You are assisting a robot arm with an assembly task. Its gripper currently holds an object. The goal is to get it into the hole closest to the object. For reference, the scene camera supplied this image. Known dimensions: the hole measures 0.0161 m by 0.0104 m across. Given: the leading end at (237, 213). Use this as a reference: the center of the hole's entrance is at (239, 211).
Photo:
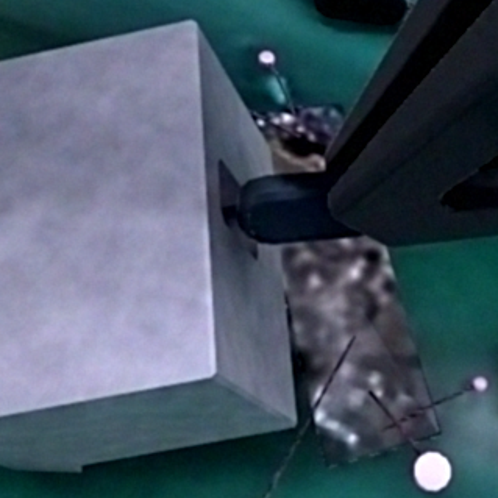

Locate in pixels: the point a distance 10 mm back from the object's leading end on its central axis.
(307, 207)
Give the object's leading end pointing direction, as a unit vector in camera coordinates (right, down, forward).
[-0.99, 0.09, -0.11]
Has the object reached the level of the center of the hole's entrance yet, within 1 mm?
Yes
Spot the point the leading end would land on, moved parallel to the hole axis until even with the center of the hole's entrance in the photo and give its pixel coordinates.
(234, 213)
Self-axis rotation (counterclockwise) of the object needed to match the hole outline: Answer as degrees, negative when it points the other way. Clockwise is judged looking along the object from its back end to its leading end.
16.4
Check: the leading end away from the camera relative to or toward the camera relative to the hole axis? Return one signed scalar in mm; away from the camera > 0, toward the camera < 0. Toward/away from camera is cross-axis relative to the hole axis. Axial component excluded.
-3
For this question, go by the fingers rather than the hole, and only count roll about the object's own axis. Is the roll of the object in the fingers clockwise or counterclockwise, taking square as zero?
Clockwise
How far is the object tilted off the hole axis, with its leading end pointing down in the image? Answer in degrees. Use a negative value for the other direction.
-6.7
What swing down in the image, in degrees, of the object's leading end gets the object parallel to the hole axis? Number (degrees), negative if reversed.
6.7
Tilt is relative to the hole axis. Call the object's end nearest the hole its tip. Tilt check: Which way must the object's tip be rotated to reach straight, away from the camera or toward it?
The tip must be rotated 9.3° away from the camera.
